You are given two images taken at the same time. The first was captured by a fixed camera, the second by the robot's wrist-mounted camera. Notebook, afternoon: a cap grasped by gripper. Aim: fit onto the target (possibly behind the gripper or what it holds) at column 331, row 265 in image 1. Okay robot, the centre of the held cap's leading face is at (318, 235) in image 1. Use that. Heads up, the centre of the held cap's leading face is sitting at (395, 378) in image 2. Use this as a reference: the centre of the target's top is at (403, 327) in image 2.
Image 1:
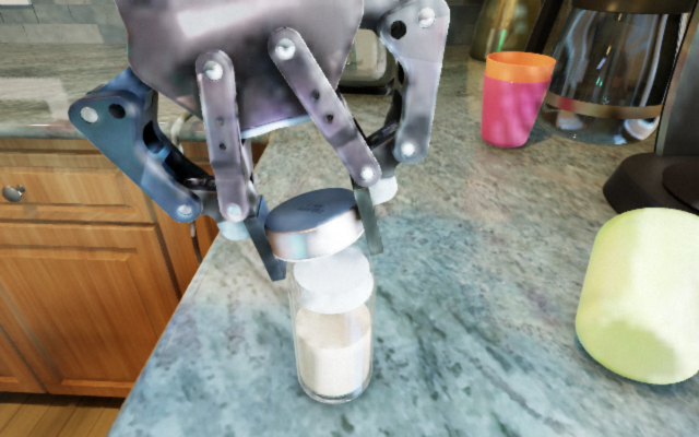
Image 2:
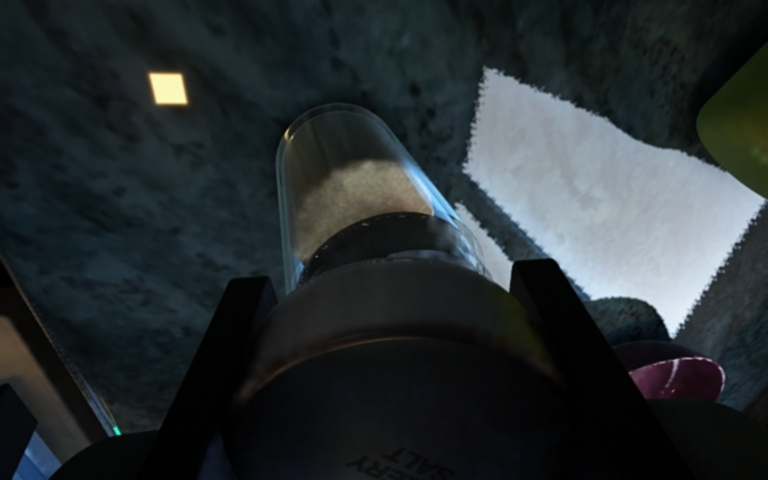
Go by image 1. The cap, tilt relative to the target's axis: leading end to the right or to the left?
right
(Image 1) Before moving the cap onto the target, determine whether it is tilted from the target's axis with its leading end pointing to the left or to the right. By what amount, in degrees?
13 degrees right
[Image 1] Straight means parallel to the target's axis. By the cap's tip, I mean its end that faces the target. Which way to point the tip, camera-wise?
Away from the camera.
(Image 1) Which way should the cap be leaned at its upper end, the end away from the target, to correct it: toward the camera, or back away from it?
Toward the camera
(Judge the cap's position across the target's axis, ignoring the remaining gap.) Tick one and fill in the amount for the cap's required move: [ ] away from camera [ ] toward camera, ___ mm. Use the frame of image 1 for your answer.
Toward camera, 5.8 mm
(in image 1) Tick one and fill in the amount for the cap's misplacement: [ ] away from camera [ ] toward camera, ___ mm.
Away from camera, 5.8 mm
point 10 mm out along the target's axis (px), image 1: (331, 249)
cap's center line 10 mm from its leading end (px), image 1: (312, 216)
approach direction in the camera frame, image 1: [0.00, 0.83, 0.55]
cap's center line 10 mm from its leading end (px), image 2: (398, 435)
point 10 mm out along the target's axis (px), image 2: (420, 368)
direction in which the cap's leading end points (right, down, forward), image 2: [-0.02, -0.47, 0.88]
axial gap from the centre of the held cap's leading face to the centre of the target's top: 14.4 mm
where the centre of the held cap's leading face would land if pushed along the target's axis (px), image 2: (374, 314)
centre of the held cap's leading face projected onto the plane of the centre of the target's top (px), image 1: (319, 258)
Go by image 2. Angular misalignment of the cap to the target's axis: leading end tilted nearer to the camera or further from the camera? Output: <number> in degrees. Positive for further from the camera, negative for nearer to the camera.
11
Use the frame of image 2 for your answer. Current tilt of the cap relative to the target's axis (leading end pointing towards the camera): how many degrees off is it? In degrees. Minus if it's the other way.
-11
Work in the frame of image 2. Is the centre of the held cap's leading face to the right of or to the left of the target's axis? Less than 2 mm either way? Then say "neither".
left
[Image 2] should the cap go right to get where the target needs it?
yes
